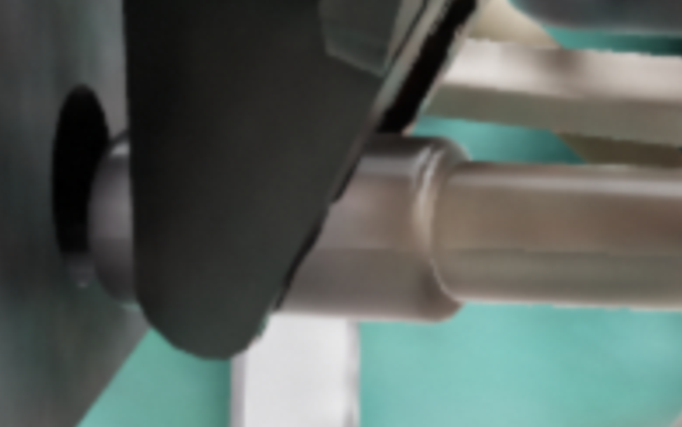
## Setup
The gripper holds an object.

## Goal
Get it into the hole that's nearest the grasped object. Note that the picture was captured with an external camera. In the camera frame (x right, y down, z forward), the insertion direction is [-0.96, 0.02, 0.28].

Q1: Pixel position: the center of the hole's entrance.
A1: (83, 184)
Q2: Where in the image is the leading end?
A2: (121, 216)
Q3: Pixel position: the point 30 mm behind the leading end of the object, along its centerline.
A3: (556, 235)
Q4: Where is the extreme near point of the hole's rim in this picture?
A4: (50, 185)
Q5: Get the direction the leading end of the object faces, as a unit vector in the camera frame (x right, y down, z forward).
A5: [-0.92, -0.04, 0.39]
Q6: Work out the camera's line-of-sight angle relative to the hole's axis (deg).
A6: 72 deg
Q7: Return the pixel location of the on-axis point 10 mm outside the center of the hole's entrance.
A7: (232, 182)
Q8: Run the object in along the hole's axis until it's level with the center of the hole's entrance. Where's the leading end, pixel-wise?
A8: (88, 216)
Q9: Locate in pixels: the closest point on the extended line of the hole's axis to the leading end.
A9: (116, 184)
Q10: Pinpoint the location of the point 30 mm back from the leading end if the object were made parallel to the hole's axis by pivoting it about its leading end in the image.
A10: (574, 210)
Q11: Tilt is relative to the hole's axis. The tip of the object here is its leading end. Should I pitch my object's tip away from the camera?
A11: No.
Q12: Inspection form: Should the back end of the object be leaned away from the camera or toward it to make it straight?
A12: The back end should be leaned 7° away from the camera.
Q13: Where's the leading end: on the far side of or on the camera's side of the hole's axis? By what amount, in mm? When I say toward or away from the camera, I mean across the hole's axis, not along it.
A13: Far side, 1.0 mm
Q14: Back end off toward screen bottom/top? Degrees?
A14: Toward screen bottom, 3°
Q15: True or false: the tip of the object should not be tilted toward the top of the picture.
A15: True
